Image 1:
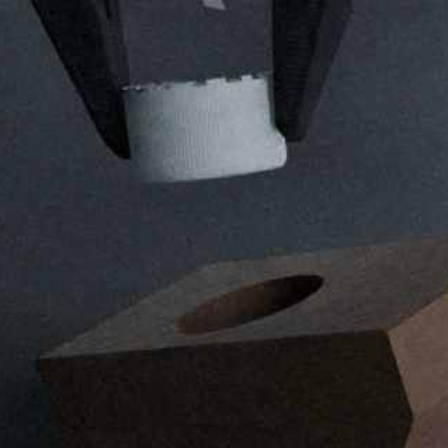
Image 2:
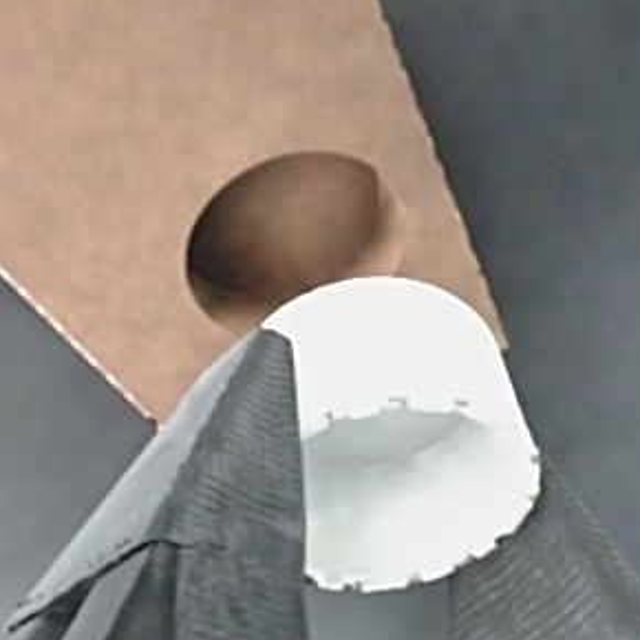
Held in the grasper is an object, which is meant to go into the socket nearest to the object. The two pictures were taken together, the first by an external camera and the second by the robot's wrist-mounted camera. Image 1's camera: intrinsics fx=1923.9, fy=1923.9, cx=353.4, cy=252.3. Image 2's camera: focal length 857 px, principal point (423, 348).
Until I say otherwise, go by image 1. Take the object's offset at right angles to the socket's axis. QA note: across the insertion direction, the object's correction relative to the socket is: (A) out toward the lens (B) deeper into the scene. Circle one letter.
B
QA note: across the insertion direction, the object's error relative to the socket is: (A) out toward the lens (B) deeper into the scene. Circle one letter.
A
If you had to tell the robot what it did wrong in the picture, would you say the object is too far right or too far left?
I'd say it's too far right.
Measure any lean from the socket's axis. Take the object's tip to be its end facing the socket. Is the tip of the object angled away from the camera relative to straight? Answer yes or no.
no
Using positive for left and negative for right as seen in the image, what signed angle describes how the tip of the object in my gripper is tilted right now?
12°
